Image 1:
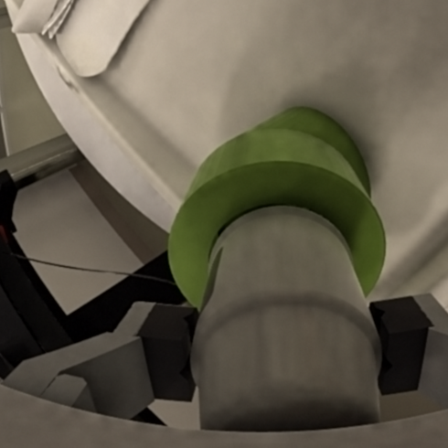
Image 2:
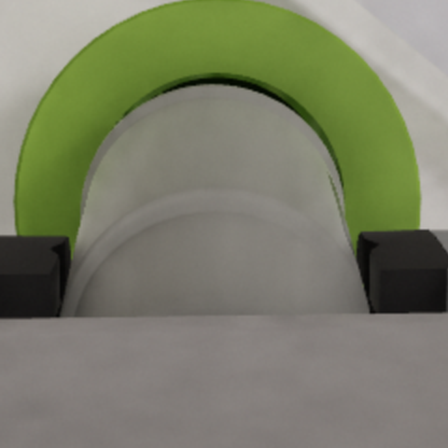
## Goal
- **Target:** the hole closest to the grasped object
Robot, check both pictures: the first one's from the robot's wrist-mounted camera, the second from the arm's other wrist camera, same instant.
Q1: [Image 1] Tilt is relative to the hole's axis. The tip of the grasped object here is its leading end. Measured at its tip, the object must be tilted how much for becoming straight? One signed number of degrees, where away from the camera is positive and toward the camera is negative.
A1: -12.4°
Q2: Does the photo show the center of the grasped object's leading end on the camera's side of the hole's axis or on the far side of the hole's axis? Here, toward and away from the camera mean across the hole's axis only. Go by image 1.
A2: Camera's side
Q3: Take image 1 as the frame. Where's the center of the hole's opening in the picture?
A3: (277, 263)
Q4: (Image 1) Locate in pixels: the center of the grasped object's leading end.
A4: (281, 272)
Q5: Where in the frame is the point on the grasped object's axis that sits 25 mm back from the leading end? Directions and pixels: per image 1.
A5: (283, 311)
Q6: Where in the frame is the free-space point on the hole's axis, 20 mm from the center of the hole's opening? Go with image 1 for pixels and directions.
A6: (279, 302)
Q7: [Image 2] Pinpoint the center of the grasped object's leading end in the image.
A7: (212, 211)
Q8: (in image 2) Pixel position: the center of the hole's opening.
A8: (217, 200)
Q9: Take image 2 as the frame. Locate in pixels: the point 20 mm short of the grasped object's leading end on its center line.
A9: (213, 252)
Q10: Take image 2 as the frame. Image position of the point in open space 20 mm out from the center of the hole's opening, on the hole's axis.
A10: (217, 211)
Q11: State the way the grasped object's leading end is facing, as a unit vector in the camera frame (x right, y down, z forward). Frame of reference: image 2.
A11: [0.00, -0.16, 0.99]
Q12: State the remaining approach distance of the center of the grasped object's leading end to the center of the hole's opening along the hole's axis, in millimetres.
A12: 7 mm
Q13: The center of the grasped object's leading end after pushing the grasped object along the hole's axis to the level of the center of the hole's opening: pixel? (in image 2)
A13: (212, 207)
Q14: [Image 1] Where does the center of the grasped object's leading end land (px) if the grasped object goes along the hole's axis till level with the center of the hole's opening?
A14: (280, 260)
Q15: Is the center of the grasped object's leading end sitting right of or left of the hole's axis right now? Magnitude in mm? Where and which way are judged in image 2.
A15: 1 mm left
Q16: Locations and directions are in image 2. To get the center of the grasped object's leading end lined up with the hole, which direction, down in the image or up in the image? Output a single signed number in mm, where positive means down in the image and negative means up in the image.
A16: -1
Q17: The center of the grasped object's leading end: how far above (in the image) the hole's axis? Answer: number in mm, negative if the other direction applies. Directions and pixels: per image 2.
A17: -1
